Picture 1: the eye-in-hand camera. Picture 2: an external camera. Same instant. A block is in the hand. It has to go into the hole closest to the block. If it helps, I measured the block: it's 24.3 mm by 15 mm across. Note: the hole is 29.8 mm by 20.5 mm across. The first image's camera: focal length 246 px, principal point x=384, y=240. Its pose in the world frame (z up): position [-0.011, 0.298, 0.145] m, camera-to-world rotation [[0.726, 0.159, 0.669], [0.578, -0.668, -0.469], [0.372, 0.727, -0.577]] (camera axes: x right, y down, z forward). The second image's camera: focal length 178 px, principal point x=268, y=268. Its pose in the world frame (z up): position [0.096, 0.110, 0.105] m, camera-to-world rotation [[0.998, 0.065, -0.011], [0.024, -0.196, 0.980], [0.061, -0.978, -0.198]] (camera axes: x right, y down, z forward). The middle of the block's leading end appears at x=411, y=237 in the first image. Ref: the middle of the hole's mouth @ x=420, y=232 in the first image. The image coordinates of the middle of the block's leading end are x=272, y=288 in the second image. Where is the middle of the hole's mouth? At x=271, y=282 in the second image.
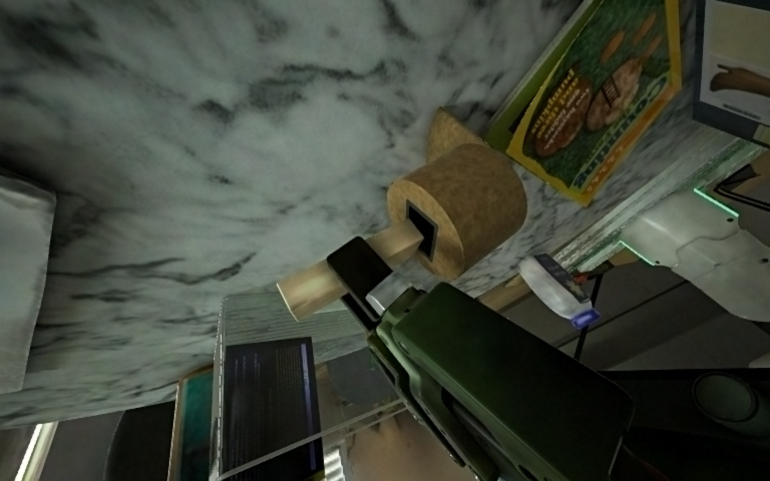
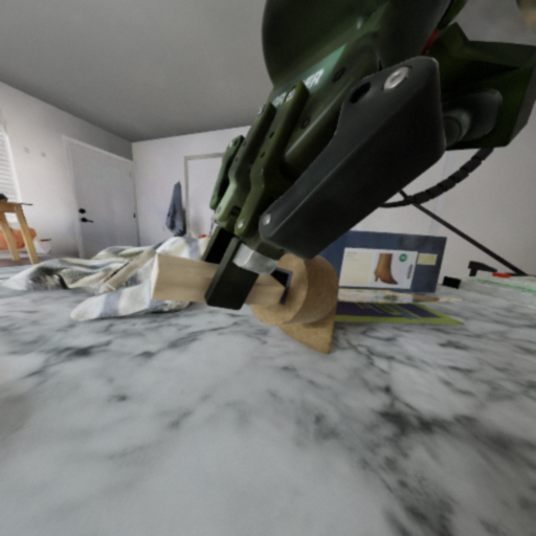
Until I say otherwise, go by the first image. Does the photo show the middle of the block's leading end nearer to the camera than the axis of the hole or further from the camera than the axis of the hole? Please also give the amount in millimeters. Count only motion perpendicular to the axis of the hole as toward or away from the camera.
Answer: further, 7 mm
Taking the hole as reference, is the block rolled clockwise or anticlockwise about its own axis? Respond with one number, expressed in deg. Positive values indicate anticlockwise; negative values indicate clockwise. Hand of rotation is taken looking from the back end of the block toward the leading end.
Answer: -13.3
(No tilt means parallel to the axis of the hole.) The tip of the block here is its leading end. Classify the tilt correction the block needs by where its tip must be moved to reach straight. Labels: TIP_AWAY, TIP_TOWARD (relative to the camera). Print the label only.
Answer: TIP_TOWARD
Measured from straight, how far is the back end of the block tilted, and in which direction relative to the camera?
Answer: 5.8°, toward the camera
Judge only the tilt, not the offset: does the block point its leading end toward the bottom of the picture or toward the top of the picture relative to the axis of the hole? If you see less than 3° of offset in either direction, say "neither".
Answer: down
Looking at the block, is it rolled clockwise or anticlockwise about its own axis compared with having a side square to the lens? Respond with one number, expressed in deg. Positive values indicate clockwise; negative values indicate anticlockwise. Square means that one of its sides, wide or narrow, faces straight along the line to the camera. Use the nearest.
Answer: -17.8
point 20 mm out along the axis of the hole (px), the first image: x=392, y=250
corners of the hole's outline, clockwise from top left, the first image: x=409, y=204, x=434, y=227, x=429, y=257, x=408, y=236
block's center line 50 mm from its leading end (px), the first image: x=337, y=277
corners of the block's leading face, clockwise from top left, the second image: x=268, y=272, x=285, y=287, x=277, y=306, x=261, y=289
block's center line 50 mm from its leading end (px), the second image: x=207, y=280
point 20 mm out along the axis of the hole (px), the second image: x=252, y=279
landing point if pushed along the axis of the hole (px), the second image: x=275, y=288
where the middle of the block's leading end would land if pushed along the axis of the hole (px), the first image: x=415, y=235
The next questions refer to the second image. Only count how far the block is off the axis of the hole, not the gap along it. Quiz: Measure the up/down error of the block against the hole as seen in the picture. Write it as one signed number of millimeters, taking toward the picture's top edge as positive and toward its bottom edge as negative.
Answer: -5 mm
